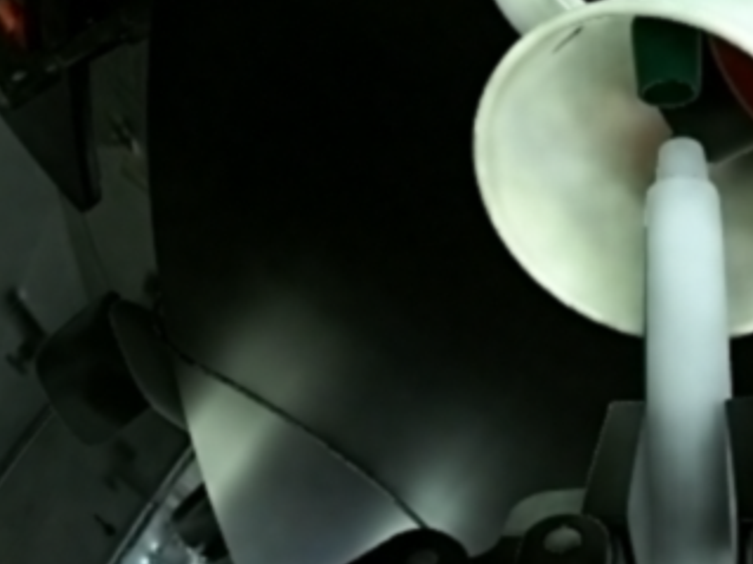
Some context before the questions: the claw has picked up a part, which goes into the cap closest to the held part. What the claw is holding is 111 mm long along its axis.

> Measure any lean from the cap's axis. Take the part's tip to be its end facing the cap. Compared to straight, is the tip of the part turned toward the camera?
No

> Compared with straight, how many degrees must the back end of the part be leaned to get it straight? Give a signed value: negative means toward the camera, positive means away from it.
+17°

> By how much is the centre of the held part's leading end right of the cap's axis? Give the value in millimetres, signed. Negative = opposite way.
3

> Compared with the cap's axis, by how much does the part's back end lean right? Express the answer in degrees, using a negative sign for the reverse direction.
-1

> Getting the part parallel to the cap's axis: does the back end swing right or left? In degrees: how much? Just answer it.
Right, 1°

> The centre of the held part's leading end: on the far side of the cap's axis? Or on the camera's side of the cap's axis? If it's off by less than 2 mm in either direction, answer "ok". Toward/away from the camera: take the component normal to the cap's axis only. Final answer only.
Far side

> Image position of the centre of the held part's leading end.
(681,129)

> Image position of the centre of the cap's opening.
(668,93)

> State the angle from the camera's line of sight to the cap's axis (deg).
62°

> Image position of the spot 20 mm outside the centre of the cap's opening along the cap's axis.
(670,165)

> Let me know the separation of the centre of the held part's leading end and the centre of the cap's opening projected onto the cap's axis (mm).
9 mm

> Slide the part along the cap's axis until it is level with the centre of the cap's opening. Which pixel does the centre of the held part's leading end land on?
(680,99)

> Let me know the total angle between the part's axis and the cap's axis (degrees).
17°
